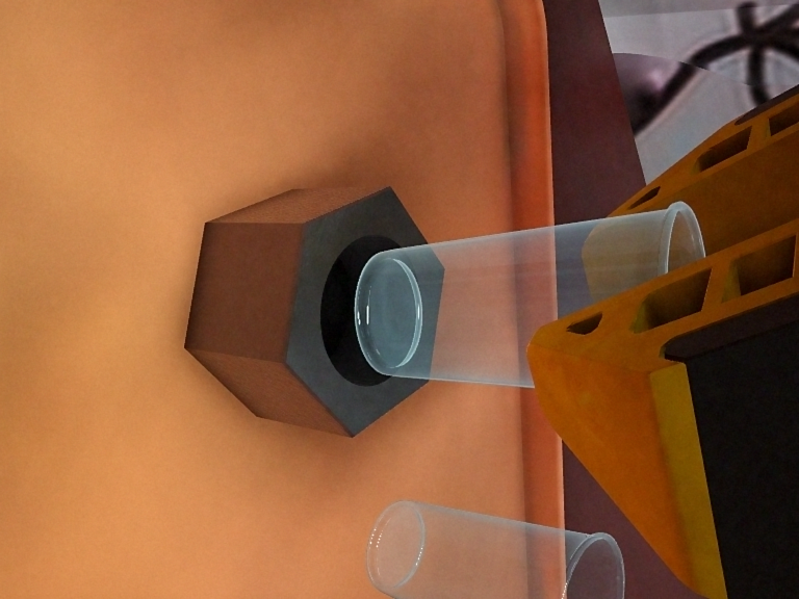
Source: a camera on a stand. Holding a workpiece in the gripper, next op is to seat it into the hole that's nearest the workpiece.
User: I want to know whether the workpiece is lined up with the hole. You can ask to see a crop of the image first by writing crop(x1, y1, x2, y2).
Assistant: crop(210, 110, 580, 480)
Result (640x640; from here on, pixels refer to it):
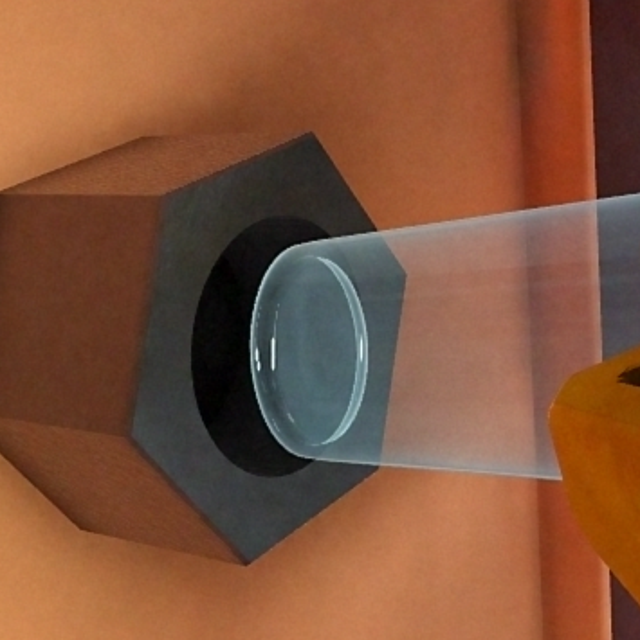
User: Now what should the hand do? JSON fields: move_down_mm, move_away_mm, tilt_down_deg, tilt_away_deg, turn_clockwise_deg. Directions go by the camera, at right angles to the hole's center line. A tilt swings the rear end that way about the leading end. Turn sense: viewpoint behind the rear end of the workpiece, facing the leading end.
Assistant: {"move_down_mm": -0.2, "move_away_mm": 0.1, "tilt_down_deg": 6, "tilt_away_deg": -8, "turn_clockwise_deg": 0}
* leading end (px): (309, 350)
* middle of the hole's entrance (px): (283, 346)
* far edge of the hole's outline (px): (363, 353)
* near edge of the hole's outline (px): (191, 338)
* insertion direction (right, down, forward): [-0.77, -0.06, 0.63]
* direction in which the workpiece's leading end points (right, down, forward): [-0.86, 0.04, 0.51]
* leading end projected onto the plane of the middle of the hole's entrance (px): (282, 348)
